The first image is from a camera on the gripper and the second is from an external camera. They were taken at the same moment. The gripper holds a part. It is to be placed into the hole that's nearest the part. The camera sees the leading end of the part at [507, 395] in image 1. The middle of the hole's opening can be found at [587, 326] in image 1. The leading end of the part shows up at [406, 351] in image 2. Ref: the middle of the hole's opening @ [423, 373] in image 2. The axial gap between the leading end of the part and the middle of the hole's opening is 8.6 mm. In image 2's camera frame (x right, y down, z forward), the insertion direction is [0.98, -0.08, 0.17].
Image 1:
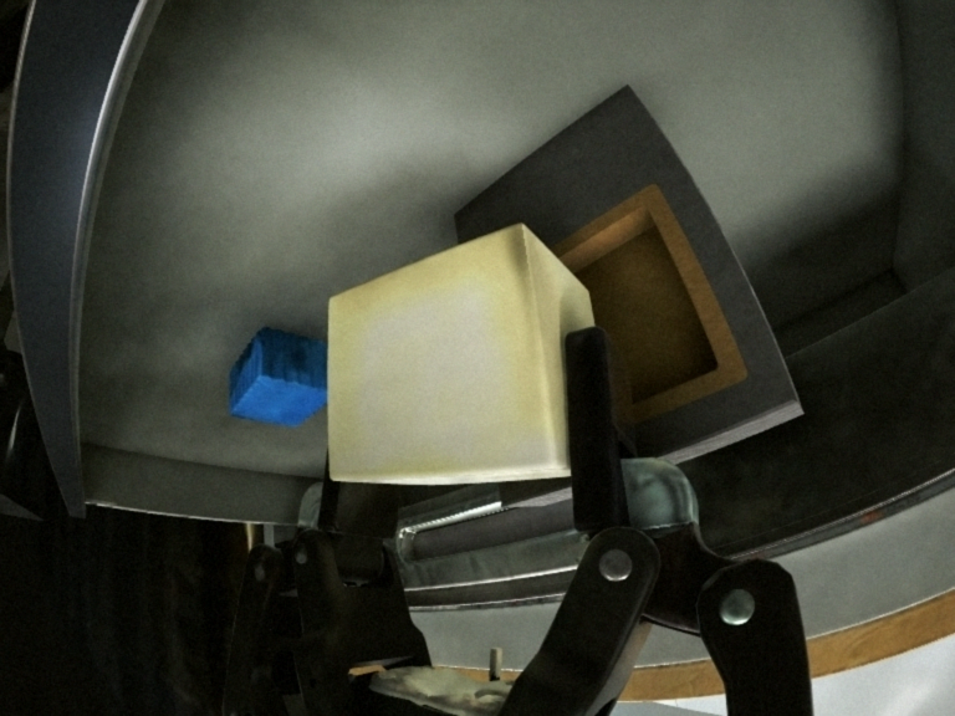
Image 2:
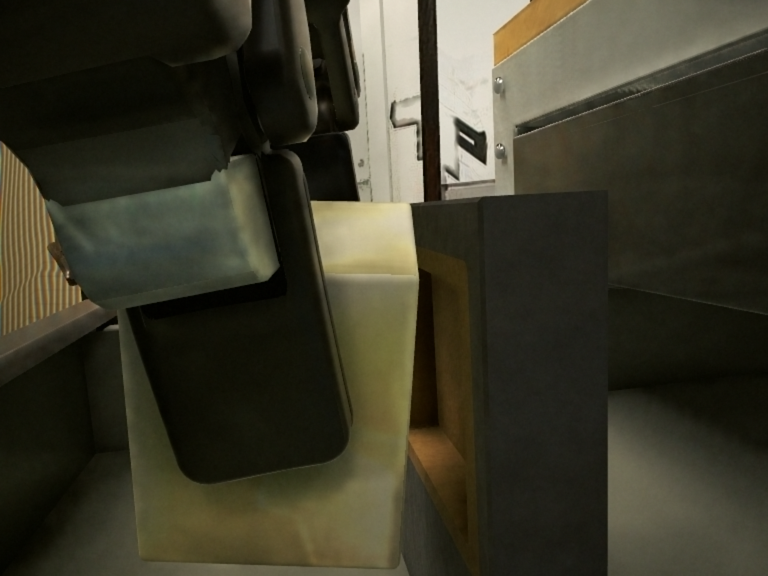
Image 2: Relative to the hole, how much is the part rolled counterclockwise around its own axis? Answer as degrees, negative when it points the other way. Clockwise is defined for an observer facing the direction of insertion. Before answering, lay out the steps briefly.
Across its leading end, its midline runs from [399, 462] to [414, 225]
Matched to the hole, that would run from [400, 473] to [414, 223]
So it's rolled about 10° clockwise
Answer: -10
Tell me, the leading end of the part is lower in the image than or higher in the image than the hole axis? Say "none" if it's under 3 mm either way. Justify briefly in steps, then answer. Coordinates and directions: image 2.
Leading end at [406, 351], hole at [423, 373]
Gap along the axis ≈ 8.6 mm
Pushed straight in, it lands at [452, 347]
Its miss has a component of 22.2 px up in the image
Scale that way ≈ 4.95 px/mm
Offset = 22.2 / 4.95 = 4.5 mm
Answer: higher
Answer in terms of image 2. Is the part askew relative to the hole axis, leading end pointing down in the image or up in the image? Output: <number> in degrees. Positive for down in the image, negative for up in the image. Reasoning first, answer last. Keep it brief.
Leading end at [406, 351]
10 mm back along its center line: [351, 348]
If it were straight, that would be at [351, 357]
The difference has a component of 8.9 px up in the image
At about 5.66 px/mm, that's 8.9 / 5.66 = 1.6 mm
Its rear end leans asin(1.6 / 10) = 9° that way, so its leading end points down in the image
Answer: 9
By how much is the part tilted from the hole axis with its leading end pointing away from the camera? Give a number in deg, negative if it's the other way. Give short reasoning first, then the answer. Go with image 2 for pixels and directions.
If it were straight, the part would be seen about 78° from end-on
It's seen about 88° from end-on
Its rear end leans 88 - 78 = 10° away from the camera, so its leading end points towards the camera
Answer: -10
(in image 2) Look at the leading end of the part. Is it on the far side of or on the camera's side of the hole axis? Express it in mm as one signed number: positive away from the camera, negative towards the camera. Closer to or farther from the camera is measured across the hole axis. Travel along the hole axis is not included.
-25.9
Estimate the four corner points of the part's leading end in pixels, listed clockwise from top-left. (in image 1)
[422, 335], [592, 288], [617, 471], [429, 488]
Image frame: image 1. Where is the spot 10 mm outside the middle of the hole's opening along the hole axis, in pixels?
[566, 315]
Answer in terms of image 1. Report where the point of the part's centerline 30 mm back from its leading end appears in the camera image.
[440, 375]
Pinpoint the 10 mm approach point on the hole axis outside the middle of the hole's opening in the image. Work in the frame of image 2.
[380, 377]
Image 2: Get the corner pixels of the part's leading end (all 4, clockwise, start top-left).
[411, 202], [420, 267], [400, 573], [399, 394]
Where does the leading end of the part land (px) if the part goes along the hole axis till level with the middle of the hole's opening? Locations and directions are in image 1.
[527, 400]
